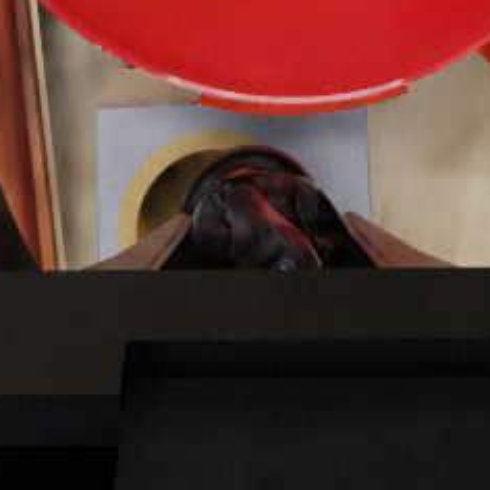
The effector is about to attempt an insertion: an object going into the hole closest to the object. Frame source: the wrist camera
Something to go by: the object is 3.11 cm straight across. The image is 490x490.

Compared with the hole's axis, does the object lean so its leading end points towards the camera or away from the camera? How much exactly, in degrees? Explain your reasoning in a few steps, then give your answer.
If it were straight, the object would be seen about 18° from end-on
It's seen about 6° from end-on
Its tail end leans 18 - 6 = 12° towards the camera, so its leading end points away from the camera
Answer: away, 12°
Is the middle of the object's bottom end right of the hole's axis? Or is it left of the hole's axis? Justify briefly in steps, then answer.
Leading end at (252, 226), hole at (212, 230)
Gap along the axis ≈ 3.6 mm
Pushed straight in, it lands at (251, 220)
Its miss has a component of 39.2 px right
Scale that way ≈ 4.8 px/mm
Offset = 39.2 / 4.8 = 8.2 mm
Answer: right
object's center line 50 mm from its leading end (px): (265, 258)
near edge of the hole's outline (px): (199, 151)
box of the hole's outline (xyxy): [136, 149, 288, 312]
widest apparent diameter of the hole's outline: 164 px
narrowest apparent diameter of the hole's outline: 151 px
